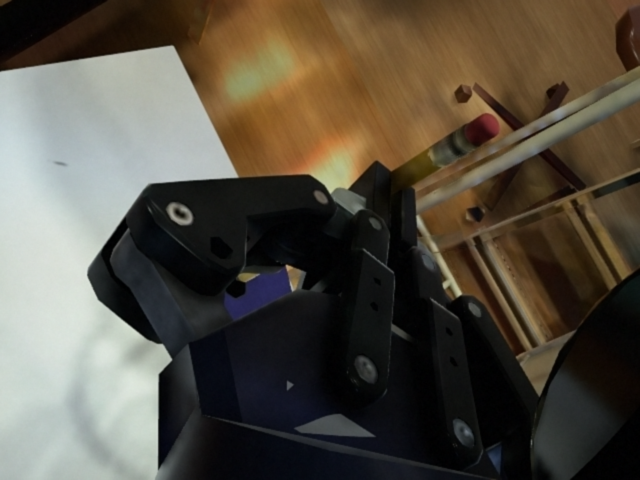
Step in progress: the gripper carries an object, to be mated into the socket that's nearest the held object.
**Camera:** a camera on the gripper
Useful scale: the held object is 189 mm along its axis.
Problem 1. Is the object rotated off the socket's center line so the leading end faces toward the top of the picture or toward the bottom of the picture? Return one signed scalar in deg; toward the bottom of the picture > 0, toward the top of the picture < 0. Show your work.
Leading end at (236, 279)
50 mm back along its center line: (275, 255)
If it were straight, that would be at (273, 252)
The difference has a component of 2.5 px toward the bottom of the picture
At about 1.98 px/mm, that's 2.5 / 1.98 = 1.3 mm
Its back end leans asin(1.3 / 50) = 1° that way, so its leading end points toward the top of the picture
=> -1
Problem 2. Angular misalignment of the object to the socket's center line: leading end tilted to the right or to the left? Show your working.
Leading end at (236, 279)
50 mm back along its center line: (275, 255)
If it were straight, that would be at (273, 252)
The difference has a component of 2.9 px to the right
At about 1.95 px/mm, that's 2.9 / 1.95 = 1.5 mm
Its back end leans asin(1.5 / 50) = 2° that way, so its leading end points to the left
=> Left
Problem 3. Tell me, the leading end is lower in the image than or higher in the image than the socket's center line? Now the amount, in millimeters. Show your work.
Leading end at (236, 279), socket at (235, 286)
Gap along the axis ≈ 12.1 mm
Pushed straight in, it lands at (229, 285)
Its miss has a component of 0.9 px toward the top of the picture
Scale that way ≈ 1.69 px/mm
Offset = 0.9 / 1.69 = 0.5 mm
=> 0.5 mm higher
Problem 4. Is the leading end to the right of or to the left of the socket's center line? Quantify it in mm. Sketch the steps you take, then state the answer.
Leading end at (236, 279), socket at (235, 286)
Gap along the axis ≈ 12.1 mm
Pushed straight in, it lands at (229, 285)
Its miss has a component of 6.7 px to the left
Scale that way ≈ 1.68 px/mm
Offset = 6.7 / 1.68 = 4.0 mm
=> 4.0 mm left
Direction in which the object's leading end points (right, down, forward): [-0.50, 0.29, 0.82]
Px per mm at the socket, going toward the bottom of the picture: 1.7
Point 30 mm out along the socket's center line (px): (255, 272)
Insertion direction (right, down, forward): [-0.47, 0.32, 0.82]
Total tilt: 2°
